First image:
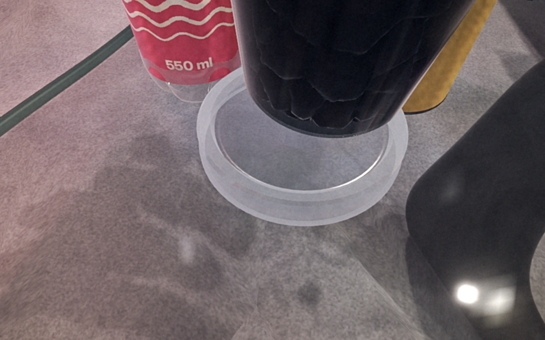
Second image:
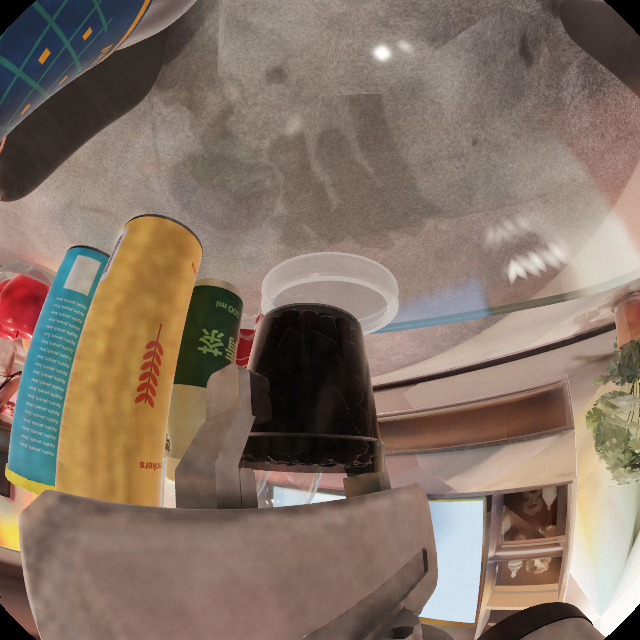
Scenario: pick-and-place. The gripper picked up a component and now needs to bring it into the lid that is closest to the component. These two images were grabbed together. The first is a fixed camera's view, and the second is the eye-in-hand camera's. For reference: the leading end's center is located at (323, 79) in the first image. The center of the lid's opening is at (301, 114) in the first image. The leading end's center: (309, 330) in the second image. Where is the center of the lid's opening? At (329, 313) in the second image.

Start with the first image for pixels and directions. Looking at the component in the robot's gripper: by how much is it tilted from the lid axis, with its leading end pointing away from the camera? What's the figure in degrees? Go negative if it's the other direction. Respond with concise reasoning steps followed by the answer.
If it were straight, the component would be seen about 53° from end-on
It's seen about 50° from end-on
Its back end leans 53 - 50 = 3° closer to the camera, so its leading end points farther from the camera
Answer: 3

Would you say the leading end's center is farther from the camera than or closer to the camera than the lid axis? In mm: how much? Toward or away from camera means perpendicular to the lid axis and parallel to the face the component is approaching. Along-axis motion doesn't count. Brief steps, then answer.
The first image: leading end at (323, 79), lid at (301, 114)
The second image: leading end at (309, 330), lid at (329, 313)
Let g be the gap along the axis, d the offset away from the first image's camera, and s the offset to the right in the first image
s ≈ 5.7 mm
In the first image it looks 11.8 mm out along the axis: 0.73 g + 0.69 d - 0.02 s = 11.8
In the second image it looks -9.6 mm across the axis (right is positive): -0.82 d - 0.57 s = -9.6
Solving: g = 9.0 mm, d = 7.7 mm
Answer: 7.7 mm farther

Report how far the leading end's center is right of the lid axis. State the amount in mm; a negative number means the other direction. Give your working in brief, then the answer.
Leading end at (323, 79), lid at (301, 114)
Gap along the axis ≈ 9.1 mm
Pushed straight in, it lands at (320, 100)
Its miss has a component of 17.0 px right
Scale that way ≈ 2.99 px/mm
Offset = 17.0 / 2.99 = 5.7 mm
Answer: 5.7

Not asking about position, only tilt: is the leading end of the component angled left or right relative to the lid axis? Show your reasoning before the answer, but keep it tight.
Leading end at (323, 79)
20 mm back along its center line: (336, 21)
If it were straight, that would be at (332, 18)
The difference has a component of 3.8 px right
At about 3.72 px/mm, that's 3.8 / 3.72 = 1.0 mm
Its back end leans asin(1.0 / 20) = 3° that way, so its leading end points left
Answer: left
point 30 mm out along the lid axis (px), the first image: (309, 29)
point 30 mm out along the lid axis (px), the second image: (329, 371)
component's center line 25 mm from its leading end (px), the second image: (308, 379)
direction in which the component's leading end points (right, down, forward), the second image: [0.02, -0.87, 0.50]
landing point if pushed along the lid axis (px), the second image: (310, 313)

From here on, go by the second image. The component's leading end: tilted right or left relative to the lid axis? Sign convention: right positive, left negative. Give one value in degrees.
0

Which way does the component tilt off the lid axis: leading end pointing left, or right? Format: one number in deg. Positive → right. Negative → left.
0

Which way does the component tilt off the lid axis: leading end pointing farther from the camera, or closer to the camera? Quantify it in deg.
4° farther

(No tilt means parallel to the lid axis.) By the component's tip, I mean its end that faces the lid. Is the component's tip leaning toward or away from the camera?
It's leaning away from the camera.
